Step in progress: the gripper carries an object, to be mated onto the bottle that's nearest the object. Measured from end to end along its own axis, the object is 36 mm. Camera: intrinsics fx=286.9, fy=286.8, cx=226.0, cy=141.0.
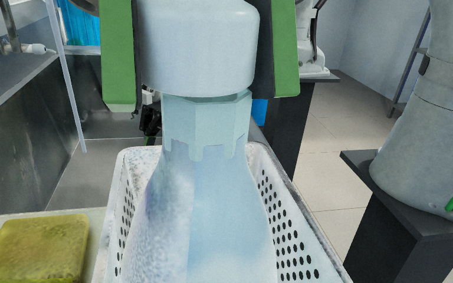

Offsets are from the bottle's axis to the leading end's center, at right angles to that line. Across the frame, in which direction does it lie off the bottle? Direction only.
left
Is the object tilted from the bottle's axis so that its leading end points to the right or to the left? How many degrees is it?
0.5° left
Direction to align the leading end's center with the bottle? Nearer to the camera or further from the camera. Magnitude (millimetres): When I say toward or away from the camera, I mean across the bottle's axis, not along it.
0.6 mm further
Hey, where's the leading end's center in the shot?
[195, 77]
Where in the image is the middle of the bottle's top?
[205, 86]
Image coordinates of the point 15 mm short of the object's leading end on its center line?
[197, 25]
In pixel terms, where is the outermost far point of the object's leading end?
[197, 62]
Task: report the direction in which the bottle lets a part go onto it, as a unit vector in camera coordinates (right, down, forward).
[-0.07, 0.86, 0.50]
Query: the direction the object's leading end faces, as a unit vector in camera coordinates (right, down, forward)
[-0.07, 0.86, 0.51]
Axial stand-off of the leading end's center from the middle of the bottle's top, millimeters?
2.7 mm
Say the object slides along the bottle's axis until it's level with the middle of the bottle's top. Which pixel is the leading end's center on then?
[195, 86]
